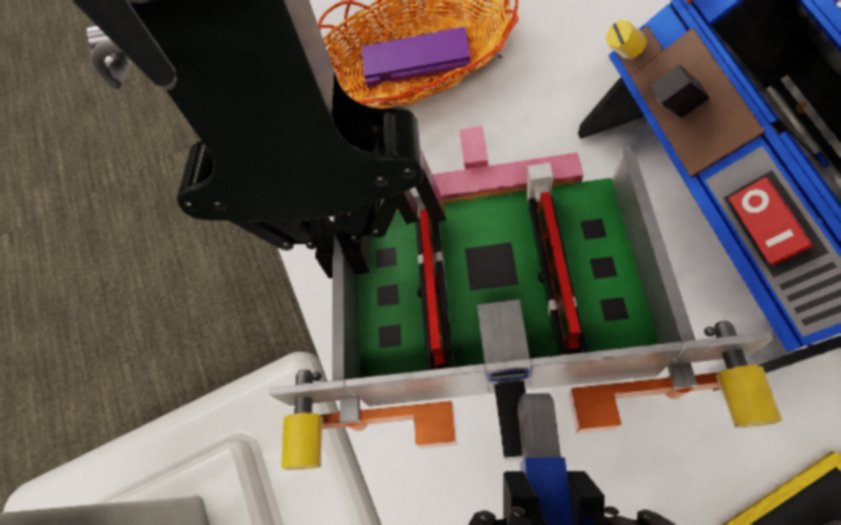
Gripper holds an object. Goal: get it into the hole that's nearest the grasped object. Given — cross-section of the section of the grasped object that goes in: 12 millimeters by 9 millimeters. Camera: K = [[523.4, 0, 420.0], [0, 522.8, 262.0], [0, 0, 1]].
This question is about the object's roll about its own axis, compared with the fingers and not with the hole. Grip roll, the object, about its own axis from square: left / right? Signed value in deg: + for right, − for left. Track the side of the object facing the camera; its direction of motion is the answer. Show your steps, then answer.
Across its leading end, its midline runs from (519, 395) to (549, 395)
Square in the fingers, that would run from (519, 395) to (549, 395)
So it's rolled about 0°
Answer: 0
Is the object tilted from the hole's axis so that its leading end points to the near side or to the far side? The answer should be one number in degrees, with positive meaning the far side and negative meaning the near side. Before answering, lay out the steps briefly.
If it were straight, the object would be seen about 78° from end-on
It's seen about 76° from end-on
Its tail end leans 78 - 76 = 2° to the near side, so its leading end points to the far side
Answer: +2
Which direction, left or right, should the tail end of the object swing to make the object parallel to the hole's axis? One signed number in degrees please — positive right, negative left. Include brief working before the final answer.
Leading end at (534, 395)
30 mm back along its center line: (543, 480)
If it were straight, that would be at (548, 481)
The difference has a component of 4.6 px left
At about 2.9 px/mm, that's 4.6 / 2.9 = 1.6 mm
Its tail end leans asin(1.6 / 30) = 3° that way, so its leading end points right
Answer: +3
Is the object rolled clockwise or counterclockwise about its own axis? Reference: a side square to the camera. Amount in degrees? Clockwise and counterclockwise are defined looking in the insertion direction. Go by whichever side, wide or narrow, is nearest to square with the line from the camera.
12° clockwise
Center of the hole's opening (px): (509, 375)
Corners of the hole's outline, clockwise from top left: (491, 374), (526, 370), (526, 377), (492, 380)
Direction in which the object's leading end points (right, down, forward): [-0.01, -0.88, 0.48]
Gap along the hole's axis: 8.1 mm
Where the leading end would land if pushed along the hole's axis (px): (531, 374)
